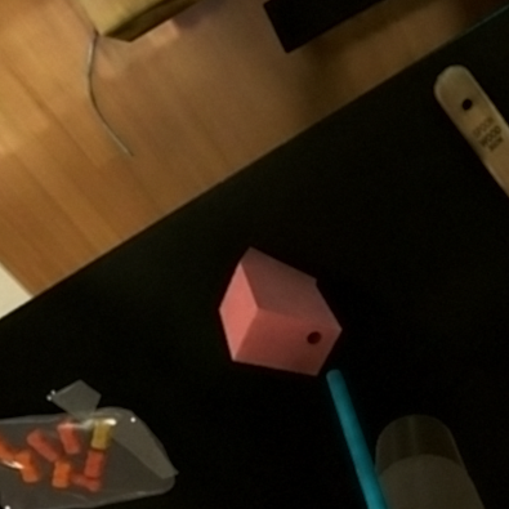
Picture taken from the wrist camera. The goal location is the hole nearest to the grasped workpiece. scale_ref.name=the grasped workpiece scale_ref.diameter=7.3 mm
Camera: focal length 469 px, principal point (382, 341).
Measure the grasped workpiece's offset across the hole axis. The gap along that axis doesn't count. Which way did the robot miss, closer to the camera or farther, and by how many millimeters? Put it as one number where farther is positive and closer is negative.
+1.6 mm
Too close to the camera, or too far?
Too far.
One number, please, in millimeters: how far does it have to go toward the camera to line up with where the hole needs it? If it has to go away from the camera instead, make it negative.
+1.6 mm
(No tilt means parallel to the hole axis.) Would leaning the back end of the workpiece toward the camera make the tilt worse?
No
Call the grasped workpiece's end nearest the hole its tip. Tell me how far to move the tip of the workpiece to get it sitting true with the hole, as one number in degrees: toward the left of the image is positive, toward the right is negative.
7°
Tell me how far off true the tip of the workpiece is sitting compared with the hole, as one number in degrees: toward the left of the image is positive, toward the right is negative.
-7°
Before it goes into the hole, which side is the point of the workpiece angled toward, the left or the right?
It's angled toward the right.
